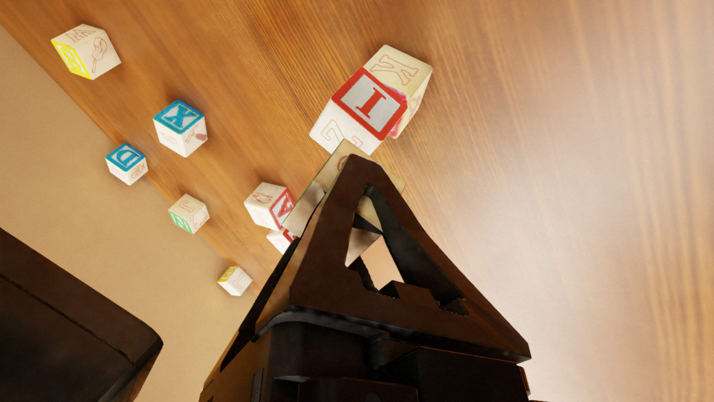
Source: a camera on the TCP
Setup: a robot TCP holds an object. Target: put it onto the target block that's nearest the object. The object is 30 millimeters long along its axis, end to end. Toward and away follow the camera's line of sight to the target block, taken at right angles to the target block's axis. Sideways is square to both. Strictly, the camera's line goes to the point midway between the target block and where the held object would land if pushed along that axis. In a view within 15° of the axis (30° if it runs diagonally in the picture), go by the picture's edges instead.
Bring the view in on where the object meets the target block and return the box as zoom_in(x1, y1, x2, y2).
zoom_in(200, 0, 530, 330)
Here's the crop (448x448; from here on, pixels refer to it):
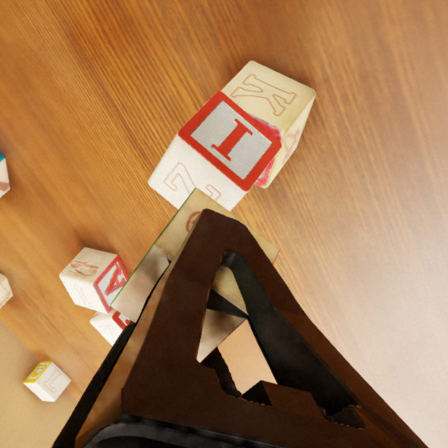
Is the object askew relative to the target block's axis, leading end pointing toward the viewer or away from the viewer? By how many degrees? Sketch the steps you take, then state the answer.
If it were straight, the object would be seen about 54° from end-on
It's seen about 40° from end-on
Its back end leans 54 - 40 = 14° toward the viewer, so its leading end points away from the viewer
=> Away, 14°
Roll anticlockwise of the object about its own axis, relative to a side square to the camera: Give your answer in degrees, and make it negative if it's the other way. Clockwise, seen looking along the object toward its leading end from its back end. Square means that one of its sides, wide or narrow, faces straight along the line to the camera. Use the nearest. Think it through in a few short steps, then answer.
Across its leading end, its midline runs from (173, 217) to (253, 275)
Square to the camera, that would run from (171, 221) to (256, 272)
So it's rolled about 7° clockwise
=> -7
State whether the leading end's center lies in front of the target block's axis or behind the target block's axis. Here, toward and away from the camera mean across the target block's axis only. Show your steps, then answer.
Leading end at (214, 246), target block at (193, 188)
Gap along the axis ≈ 23.4 mm
Pushed straight on, it lands at (248, 200)
Its miss has a component of 24.9 px toward the viewer
Scale that way ≈ 1.96 px/mm
Offset = 24.9 / 1.96 = 12.7 mm
=> In front
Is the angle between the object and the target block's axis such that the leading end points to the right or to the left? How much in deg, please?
Left, 3°
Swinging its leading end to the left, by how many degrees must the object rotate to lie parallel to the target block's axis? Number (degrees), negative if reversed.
-3
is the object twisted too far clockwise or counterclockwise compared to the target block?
counterclockwise
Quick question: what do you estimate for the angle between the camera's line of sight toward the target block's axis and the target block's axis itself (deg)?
50°
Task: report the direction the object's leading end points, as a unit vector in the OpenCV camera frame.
[0.33, -0.59, 0.74]
